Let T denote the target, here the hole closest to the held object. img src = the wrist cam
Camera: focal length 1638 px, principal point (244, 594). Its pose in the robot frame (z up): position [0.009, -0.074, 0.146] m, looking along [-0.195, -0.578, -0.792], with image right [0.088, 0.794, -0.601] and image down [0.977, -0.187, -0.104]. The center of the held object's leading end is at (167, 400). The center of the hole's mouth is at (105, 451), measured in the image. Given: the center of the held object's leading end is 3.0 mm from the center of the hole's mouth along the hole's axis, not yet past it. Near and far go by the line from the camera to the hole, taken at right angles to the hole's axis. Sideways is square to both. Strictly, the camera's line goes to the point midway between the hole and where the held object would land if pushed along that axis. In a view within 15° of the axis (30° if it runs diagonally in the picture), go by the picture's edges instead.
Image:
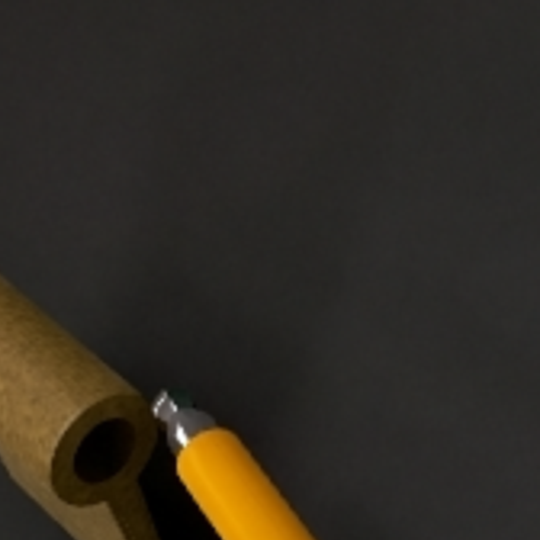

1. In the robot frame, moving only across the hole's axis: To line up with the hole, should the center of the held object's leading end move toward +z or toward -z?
+z
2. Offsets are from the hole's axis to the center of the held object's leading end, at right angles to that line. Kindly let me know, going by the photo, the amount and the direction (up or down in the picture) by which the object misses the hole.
Up, 9.0 mm
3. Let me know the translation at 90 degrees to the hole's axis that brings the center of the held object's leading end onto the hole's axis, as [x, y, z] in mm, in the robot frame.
[6.3, -6.3, 1.6]
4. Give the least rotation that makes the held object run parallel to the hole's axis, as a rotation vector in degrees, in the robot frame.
[-9, 9, 6]
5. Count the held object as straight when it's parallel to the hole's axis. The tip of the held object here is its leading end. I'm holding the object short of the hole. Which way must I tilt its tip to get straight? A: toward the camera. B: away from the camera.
A
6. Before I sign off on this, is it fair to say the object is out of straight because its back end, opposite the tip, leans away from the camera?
No
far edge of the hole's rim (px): (123, 466)
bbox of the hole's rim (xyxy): [73, 418, 136, 484]
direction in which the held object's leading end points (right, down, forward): [-0.42, -0.61, 0.67]
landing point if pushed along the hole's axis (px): (152, 387)
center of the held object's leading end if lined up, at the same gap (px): (120, 464)
